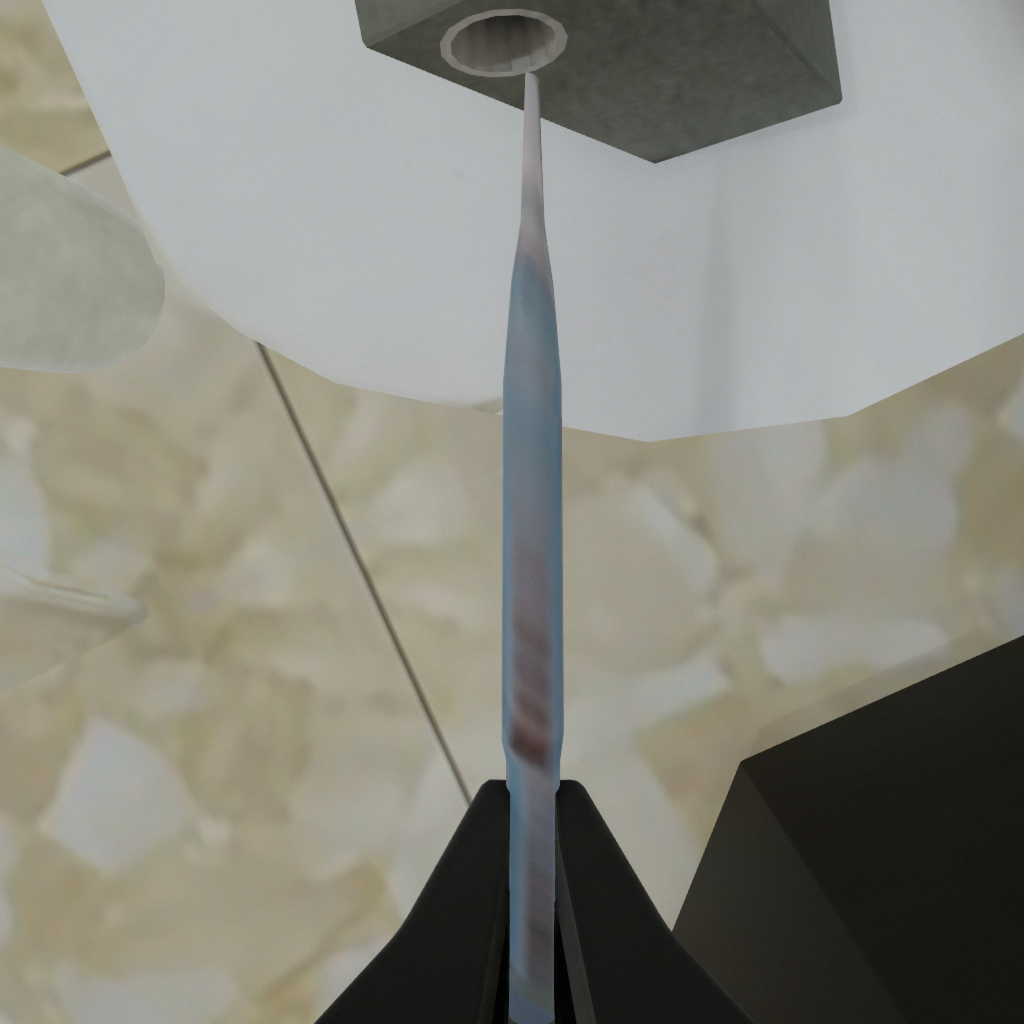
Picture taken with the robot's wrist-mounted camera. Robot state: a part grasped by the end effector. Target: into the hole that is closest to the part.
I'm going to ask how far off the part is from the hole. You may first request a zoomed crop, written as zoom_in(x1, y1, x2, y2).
zoom_in(250, 0, 840, 590)
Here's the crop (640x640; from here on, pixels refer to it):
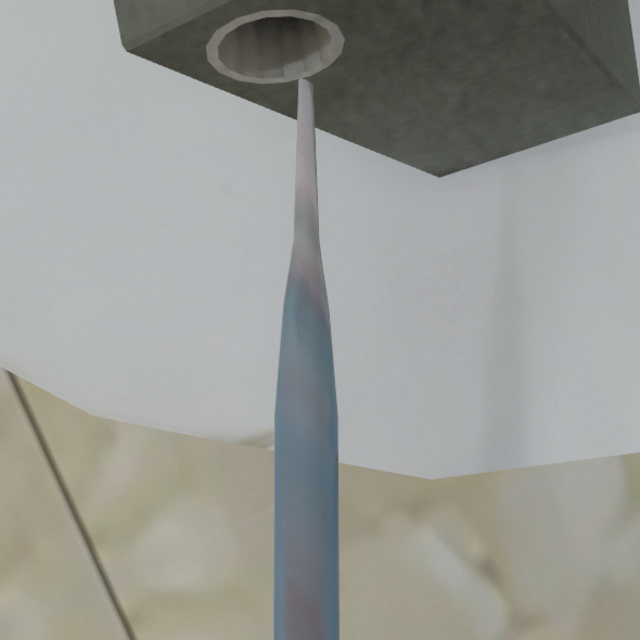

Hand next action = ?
Tilt the part's tail end 10° right, pivoting on its leading end. Move the part 0.0023 m left. Then push it straight in.
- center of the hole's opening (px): [276, 49]
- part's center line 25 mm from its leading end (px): [305, 345]
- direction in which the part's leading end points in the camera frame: [0.00, -0.99, -0.11]
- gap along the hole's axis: 0.0042 m
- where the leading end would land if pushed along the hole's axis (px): [298, 38]
